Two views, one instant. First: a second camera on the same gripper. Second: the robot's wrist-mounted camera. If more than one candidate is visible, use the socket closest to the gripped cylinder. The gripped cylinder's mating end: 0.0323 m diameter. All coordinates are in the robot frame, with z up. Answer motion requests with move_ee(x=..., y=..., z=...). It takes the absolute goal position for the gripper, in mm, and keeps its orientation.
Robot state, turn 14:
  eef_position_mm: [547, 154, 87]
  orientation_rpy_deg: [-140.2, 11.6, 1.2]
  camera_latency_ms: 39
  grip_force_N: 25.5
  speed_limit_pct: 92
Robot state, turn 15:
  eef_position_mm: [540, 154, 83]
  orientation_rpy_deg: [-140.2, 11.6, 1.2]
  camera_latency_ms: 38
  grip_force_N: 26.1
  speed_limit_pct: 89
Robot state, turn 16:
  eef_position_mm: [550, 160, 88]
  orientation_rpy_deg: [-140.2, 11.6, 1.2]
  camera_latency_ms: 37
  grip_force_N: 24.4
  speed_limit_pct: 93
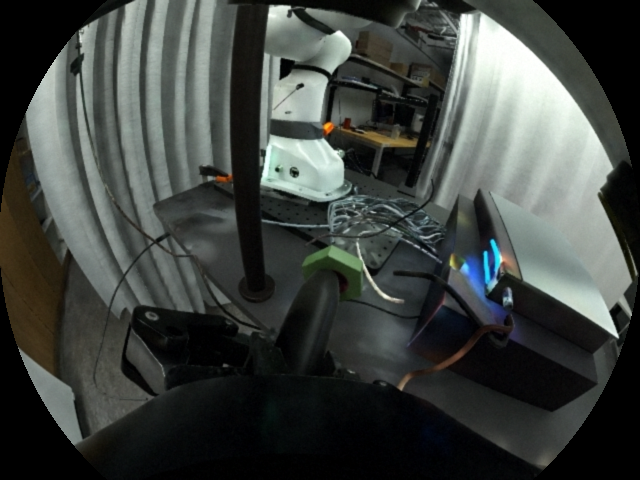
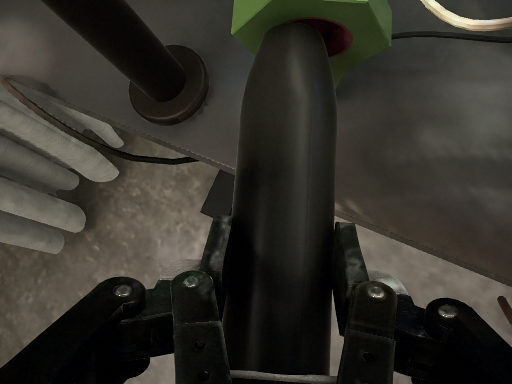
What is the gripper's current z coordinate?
88
